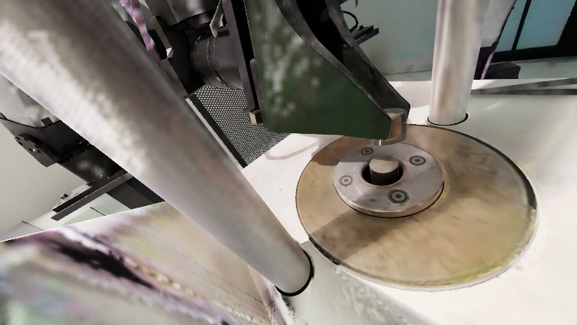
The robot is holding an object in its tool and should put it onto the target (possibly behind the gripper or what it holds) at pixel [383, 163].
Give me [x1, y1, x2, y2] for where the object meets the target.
[340, 100, 440, 200]
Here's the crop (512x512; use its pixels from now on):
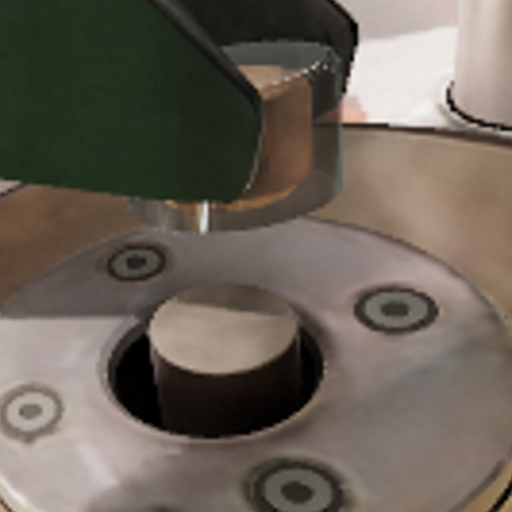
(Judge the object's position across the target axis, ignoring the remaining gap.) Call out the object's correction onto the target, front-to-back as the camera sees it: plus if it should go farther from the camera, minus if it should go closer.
-6.4 mm
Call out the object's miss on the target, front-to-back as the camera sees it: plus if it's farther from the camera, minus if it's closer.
+6.4 mm
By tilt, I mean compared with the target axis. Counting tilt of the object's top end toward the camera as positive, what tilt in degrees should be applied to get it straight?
14.3°
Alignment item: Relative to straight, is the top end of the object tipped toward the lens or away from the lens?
The top end is tipped 14.3° away from the lens.
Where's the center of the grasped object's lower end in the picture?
(230, 197)
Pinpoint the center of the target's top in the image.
(220, 324)
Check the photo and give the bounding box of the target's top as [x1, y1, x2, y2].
[147, 280, 299, 372]
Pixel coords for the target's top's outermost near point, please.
(224, 373)
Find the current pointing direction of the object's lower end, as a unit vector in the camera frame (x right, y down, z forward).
[0.29, 0.88, 0.39]
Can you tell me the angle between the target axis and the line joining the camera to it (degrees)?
46.8 degrees
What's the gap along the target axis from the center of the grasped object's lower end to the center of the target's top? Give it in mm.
16.6 mm
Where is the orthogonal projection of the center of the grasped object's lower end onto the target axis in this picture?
(210, 229)
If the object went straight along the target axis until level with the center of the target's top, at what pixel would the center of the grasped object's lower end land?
(238, 291)
